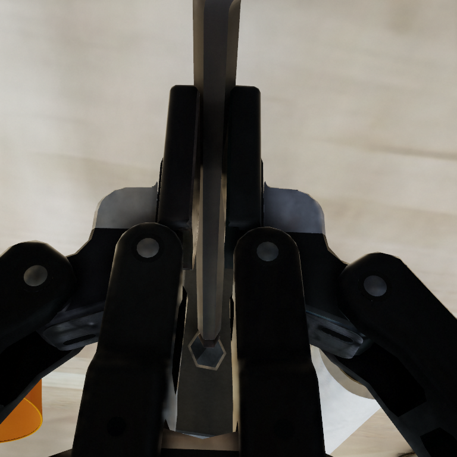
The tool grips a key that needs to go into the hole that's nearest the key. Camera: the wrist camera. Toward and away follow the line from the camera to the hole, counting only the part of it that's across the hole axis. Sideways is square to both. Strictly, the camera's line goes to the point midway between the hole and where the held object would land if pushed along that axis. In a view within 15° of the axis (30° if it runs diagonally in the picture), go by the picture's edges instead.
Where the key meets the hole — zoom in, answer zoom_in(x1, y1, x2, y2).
zoom_in(160, 280, 270, 390)
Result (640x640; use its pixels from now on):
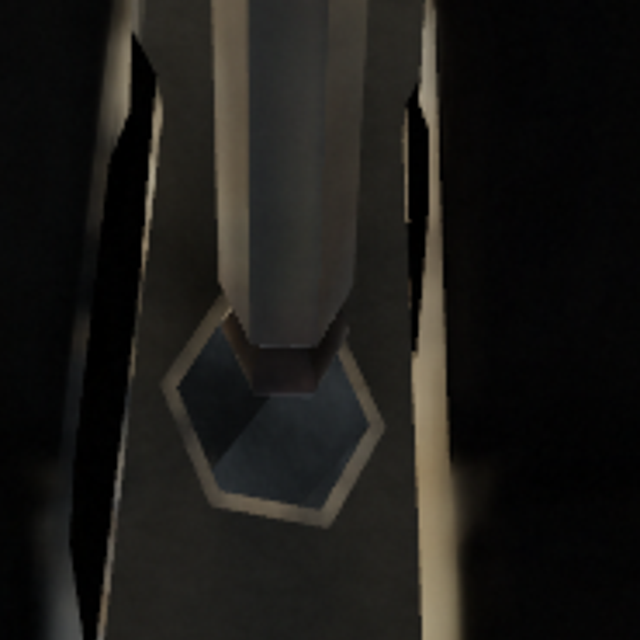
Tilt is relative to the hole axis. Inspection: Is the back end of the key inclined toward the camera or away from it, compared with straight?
The back end is inclined 13° toward the camera.
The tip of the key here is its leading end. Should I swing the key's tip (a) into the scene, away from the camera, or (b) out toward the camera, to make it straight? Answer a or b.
b
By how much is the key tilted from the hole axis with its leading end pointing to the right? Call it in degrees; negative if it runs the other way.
15
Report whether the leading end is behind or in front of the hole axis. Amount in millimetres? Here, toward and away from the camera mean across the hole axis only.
3.1 mm behind
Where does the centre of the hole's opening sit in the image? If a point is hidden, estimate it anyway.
(274, 407)
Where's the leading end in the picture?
(284, 354)
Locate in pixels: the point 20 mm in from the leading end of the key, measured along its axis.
(289, 219)
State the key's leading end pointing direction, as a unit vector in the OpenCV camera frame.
[-0.04, 0.62, 0.79]
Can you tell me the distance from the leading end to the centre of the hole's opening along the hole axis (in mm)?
1.2
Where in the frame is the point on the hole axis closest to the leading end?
(280, 399)
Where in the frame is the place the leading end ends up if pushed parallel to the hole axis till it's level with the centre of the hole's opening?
(278, 362)
